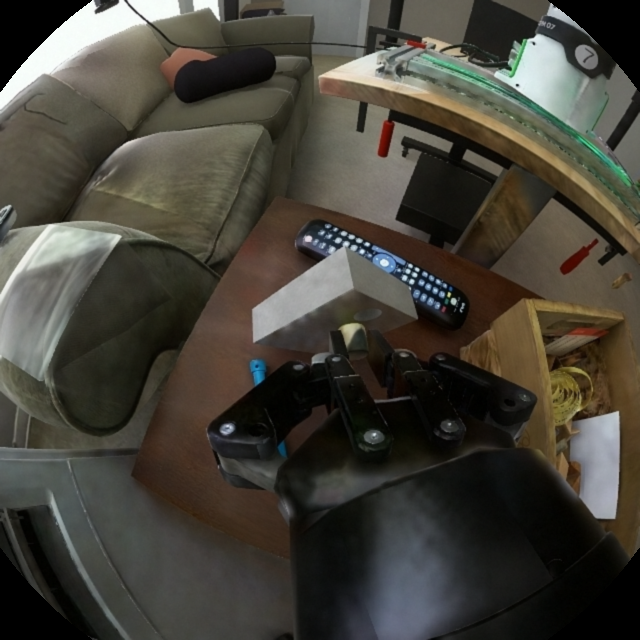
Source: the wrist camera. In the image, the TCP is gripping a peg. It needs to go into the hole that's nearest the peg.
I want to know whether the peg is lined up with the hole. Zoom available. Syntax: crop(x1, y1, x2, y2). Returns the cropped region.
crop(300, 270, 400, 370)
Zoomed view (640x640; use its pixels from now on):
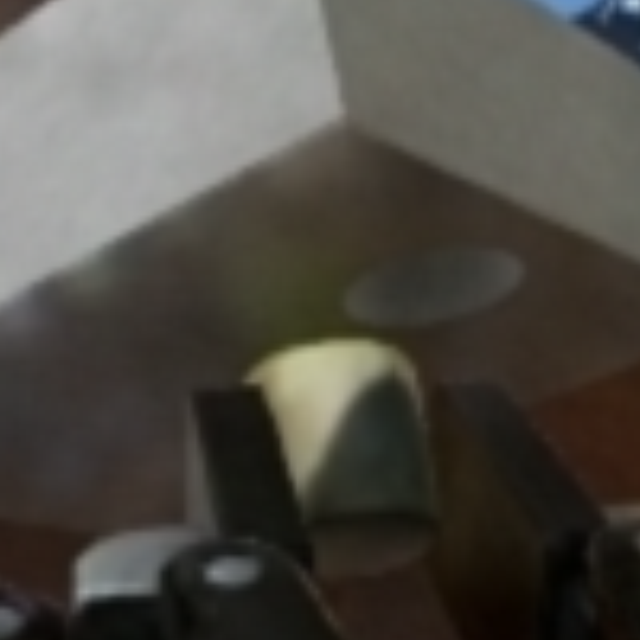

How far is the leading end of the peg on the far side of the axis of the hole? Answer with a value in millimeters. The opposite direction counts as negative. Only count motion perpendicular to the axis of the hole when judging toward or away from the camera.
2.2

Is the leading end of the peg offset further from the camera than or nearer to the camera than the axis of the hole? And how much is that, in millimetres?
Further, 2.2 mm

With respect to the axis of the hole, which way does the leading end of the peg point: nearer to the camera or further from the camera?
Further

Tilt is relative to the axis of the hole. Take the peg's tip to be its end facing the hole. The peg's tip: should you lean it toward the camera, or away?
toward
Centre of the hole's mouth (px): [433, 288]
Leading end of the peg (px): [326, 376]
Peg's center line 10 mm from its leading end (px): [339, 462]
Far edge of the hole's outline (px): [436, 321]
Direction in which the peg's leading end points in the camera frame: [-0.08, -0.87, 0.48]

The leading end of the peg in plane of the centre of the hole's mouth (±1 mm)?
No
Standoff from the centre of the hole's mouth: 6.6 mm
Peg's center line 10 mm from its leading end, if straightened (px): [341, 466]
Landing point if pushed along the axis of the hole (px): [316, 318]
